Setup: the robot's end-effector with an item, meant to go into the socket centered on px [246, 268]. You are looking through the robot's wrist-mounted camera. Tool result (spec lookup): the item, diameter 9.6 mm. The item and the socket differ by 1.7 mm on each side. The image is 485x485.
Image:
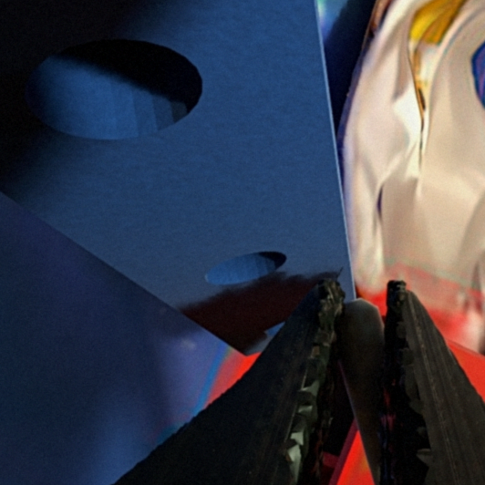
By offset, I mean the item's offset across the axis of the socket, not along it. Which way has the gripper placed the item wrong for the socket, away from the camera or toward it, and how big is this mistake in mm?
Away from the camera, 16 mm.
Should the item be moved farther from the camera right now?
No
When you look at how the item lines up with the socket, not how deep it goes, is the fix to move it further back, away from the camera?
No
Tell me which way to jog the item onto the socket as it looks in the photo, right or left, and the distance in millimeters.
Left, 15 millimeters
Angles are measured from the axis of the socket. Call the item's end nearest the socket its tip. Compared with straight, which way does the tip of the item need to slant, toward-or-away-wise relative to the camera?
Away from the camera
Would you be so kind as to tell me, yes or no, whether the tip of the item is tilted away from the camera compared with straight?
No
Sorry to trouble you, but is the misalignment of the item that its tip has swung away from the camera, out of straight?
No
